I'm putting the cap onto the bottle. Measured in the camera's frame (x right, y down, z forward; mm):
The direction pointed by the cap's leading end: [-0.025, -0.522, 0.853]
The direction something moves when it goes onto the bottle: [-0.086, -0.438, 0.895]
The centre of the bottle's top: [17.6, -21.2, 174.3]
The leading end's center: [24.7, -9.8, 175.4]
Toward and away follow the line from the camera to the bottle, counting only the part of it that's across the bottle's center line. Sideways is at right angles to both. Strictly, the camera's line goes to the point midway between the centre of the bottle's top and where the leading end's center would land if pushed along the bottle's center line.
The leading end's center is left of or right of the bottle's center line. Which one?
right

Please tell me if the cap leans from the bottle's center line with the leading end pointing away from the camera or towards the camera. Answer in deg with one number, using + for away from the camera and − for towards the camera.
-3

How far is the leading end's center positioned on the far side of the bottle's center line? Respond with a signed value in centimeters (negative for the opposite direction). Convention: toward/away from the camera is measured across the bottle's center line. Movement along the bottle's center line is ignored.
1.26

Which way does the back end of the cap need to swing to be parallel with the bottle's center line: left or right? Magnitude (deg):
6° right
